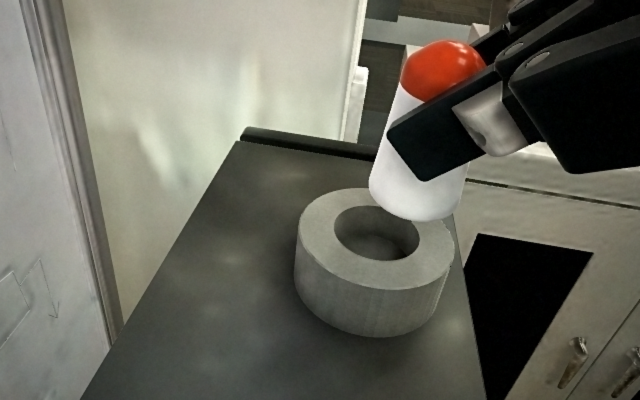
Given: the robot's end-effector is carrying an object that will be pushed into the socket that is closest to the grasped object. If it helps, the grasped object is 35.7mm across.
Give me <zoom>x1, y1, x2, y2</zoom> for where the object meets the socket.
<zoom>260, 0, 620, 360</zoom>
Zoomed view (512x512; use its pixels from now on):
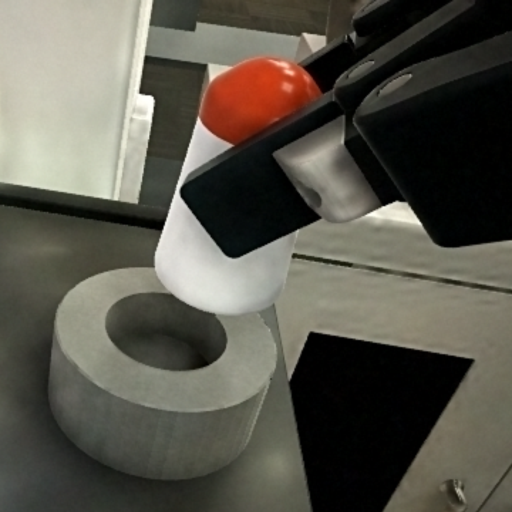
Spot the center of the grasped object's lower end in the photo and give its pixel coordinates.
[217, 274]
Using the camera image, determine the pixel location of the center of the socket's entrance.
[165, 328]
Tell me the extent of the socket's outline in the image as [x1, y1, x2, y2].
[104, 292, 226, 370]
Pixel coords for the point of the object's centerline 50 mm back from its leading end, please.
[265, 106]
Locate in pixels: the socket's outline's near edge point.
[154, 367]
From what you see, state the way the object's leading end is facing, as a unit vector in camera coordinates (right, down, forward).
[-0.09, 0.76, 0.65]
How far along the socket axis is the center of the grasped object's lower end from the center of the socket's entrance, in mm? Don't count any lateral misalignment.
22.0 mm
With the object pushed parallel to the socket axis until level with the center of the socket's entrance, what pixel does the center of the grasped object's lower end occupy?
[201, 335]
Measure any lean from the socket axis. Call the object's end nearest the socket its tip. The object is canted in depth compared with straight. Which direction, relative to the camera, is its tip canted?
Away from the camera
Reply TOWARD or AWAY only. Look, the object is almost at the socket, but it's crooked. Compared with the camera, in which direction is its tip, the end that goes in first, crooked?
AWAY
